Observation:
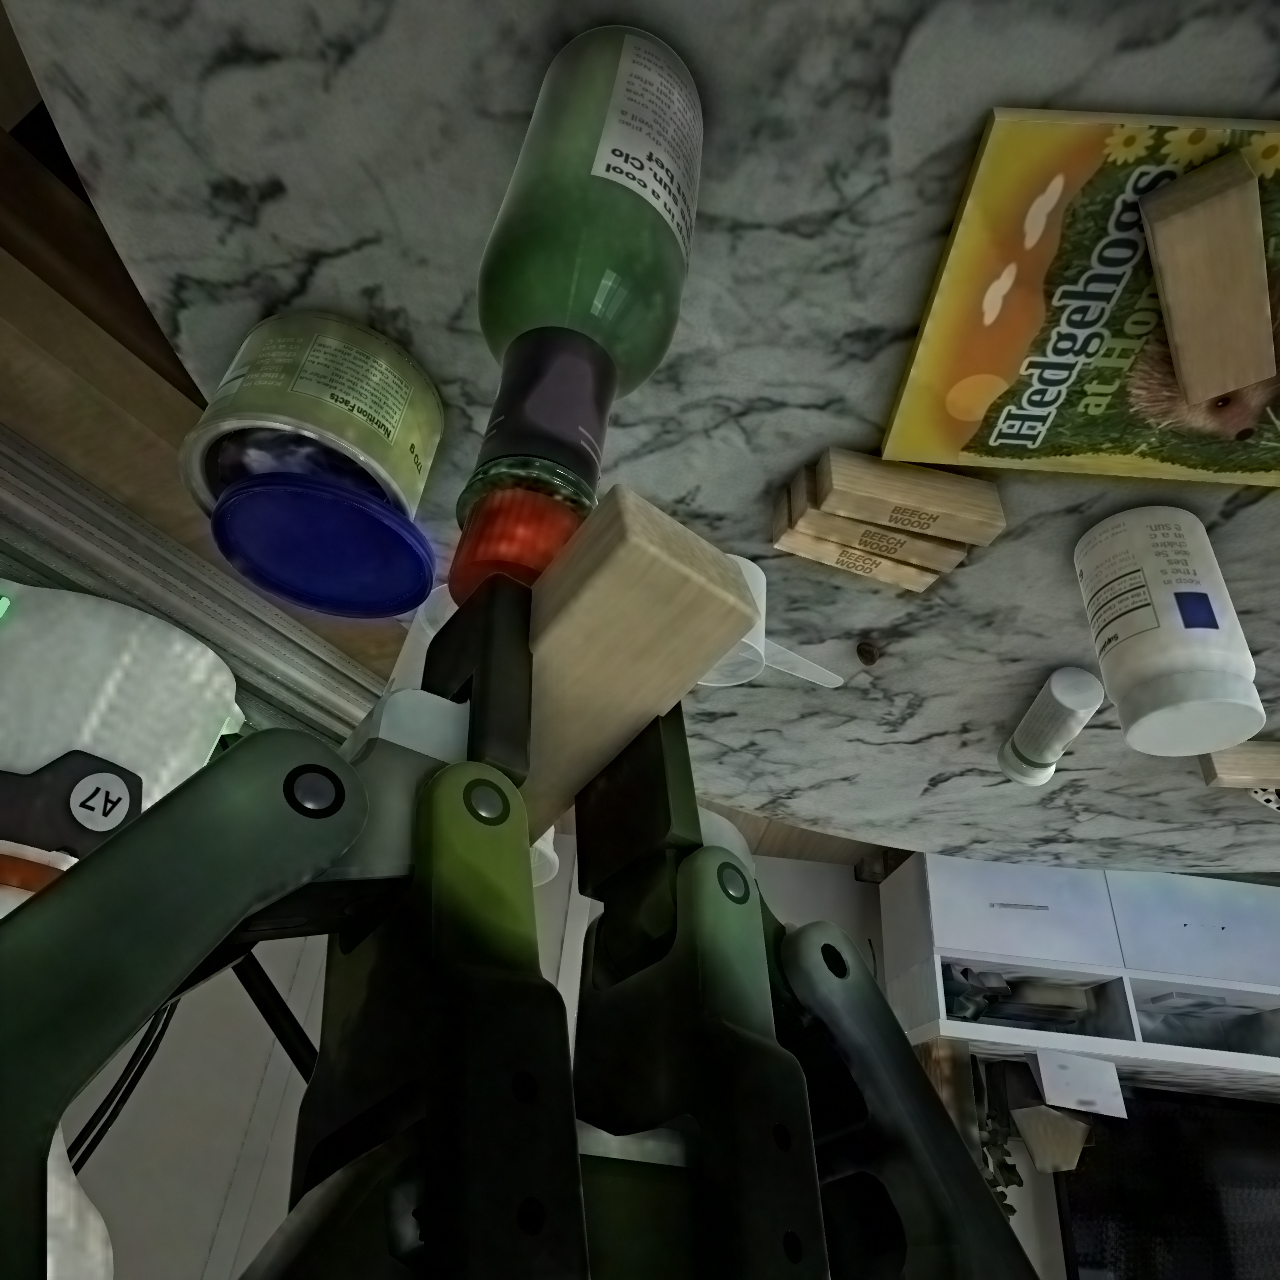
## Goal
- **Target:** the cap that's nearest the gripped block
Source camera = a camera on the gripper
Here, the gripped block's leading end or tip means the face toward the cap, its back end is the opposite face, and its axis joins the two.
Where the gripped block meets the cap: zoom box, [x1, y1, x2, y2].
[320, 410, 850, 940]
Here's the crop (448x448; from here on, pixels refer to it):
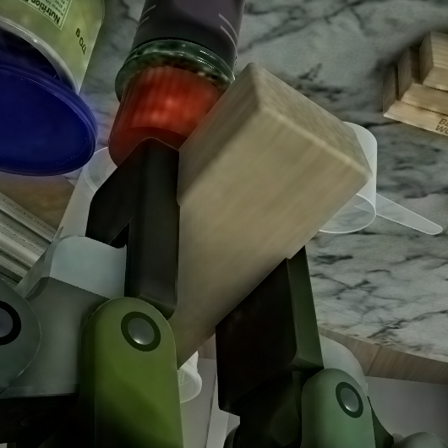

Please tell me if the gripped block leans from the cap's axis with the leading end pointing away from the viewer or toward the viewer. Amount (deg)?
21 deg away

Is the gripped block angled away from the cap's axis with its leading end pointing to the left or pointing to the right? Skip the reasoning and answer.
Left
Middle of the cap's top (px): [160, 160]
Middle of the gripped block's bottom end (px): [185, 229]
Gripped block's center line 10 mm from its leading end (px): [187, 264]
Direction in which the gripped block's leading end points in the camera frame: [-0.14, -0.62, 0.77]
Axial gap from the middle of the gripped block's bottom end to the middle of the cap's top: 16 mm
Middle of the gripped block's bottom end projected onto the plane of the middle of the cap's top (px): [197, 165]
